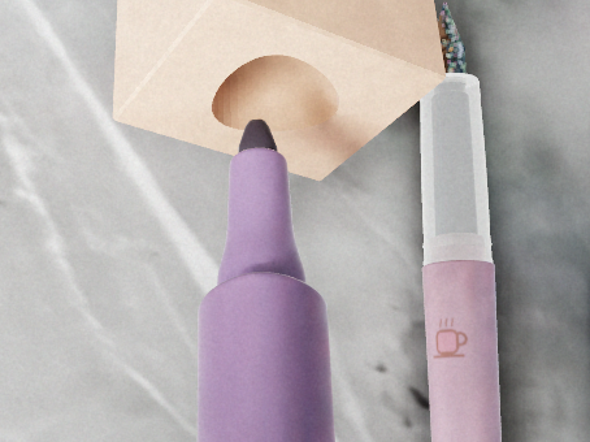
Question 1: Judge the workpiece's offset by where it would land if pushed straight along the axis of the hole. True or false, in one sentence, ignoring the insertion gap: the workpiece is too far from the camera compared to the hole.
False, it is not too far from the camera.
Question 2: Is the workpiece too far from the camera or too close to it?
Too close to the camera, by 4 mm.
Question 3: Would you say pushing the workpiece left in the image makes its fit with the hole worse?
Yes
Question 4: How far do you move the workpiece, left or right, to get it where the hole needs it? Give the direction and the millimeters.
2 mm right
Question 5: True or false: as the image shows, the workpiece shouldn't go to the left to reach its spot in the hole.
True
